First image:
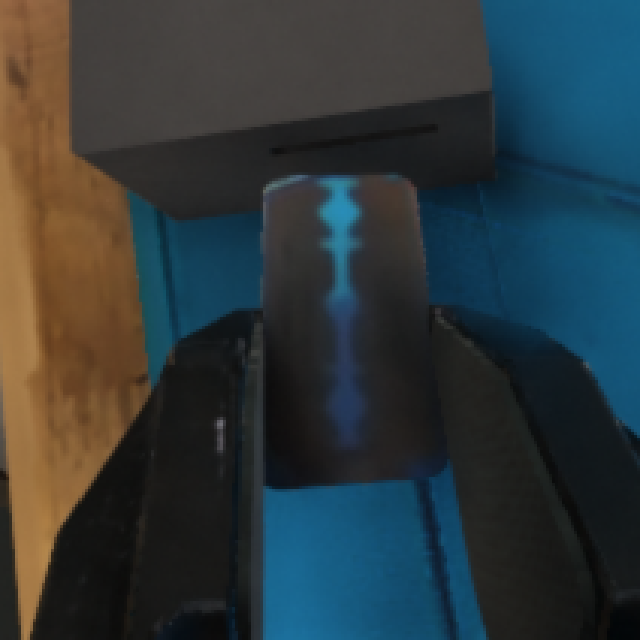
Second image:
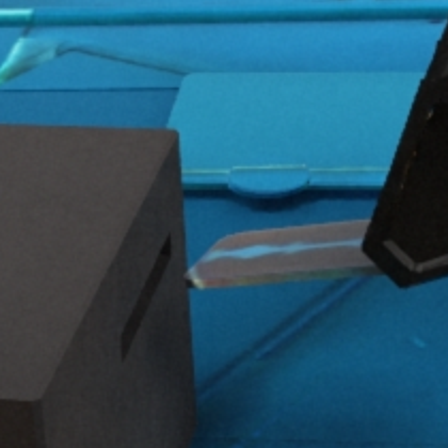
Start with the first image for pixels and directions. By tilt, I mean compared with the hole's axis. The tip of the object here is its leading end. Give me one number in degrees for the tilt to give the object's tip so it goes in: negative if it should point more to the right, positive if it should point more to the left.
+2.9°
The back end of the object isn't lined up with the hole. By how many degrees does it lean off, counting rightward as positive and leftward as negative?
-2.9°
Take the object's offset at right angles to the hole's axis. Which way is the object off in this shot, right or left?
It's off to the left.
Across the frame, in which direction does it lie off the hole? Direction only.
left
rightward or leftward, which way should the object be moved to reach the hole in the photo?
rightward
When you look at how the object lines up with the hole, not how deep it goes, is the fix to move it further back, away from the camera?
Yes
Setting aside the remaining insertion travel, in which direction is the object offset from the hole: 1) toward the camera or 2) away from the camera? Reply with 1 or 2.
1
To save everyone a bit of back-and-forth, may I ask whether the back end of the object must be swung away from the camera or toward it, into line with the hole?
Away
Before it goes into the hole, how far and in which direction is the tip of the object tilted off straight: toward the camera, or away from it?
9.2° away from the camera
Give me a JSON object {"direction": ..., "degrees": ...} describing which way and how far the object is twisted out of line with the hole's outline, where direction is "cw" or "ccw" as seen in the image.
{"direction": "cw", "degrees": 13.5}
